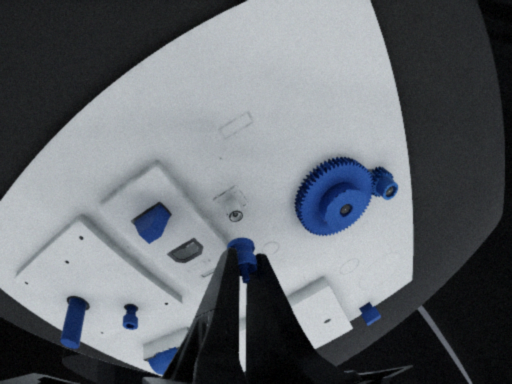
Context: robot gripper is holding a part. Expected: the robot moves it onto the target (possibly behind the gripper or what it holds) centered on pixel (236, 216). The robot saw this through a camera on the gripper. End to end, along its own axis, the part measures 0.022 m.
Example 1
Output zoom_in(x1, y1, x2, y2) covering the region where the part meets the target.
zoom_in(200, 200, 320, 320)
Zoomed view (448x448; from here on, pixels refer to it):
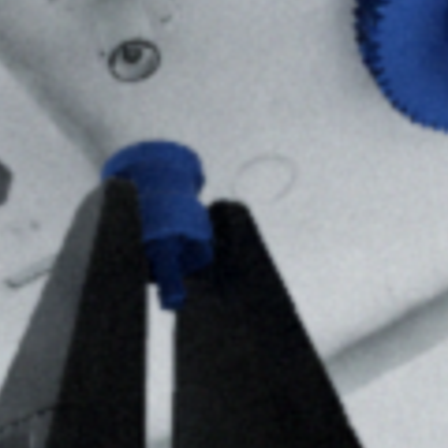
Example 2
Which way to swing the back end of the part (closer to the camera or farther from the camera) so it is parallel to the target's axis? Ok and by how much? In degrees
Closer, 8.0 deg
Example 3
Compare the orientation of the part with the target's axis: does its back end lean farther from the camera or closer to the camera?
Farther
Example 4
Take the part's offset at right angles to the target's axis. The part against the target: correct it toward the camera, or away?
toward the camera
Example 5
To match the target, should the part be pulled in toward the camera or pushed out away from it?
Pulled in
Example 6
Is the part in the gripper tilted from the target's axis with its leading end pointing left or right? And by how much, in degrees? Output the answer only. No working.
Right, 6.3 deg
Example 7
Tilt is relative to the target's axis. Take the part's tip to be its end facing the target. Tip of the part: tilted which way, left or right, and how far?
6.3° to the right
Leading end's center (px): (150, 171)
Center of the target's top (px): (135, 62)
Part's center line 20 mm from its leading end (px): (171, 290)
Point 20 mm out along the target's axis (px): (162, 143)
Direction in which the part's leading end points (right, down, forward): [-0.17, -0.64, 0.75]
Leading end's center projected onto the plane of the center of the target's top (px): (121, 76)
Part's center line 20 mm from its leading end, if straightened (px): (183, 274)
